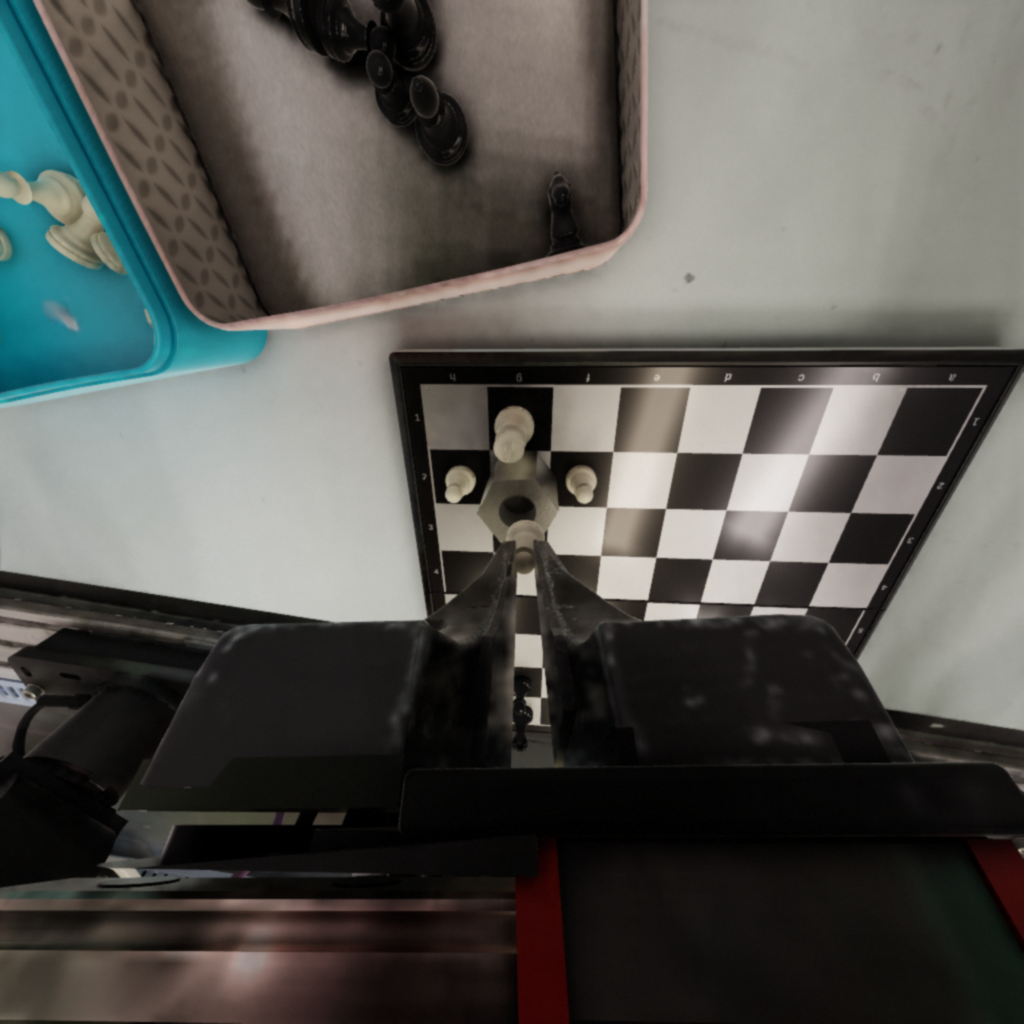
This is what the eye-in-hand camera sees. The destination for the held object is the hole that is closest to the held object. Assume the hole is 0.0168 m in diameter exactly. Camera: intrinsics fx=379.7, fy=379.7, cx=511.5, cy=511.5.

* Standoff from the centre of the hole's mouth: 13 mm
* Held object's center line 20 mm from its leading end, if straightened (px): (523, 563)
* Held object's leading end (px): (525, 536)
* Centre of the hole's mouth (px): (517, 512)
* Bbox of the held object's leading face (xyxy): [507, 519, 544, 552]
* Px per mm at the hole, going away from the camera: 2.0

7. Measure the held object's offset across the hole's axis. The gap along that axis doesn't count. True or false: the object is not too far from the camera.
False
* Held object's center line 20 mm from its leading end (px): (523, 562)
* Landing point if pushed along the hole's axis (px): (526, 520)

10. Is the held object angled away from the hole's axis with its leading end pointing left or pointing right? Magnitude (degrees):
Left, 0.2°
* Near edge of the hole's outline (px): (519, 495)
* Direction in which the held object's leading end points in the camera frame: [0.07, -0.44, 0.90]

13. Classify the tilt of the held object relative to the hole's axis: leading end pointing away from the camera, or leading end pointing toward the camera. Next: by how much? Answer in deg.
Away, 1.4°
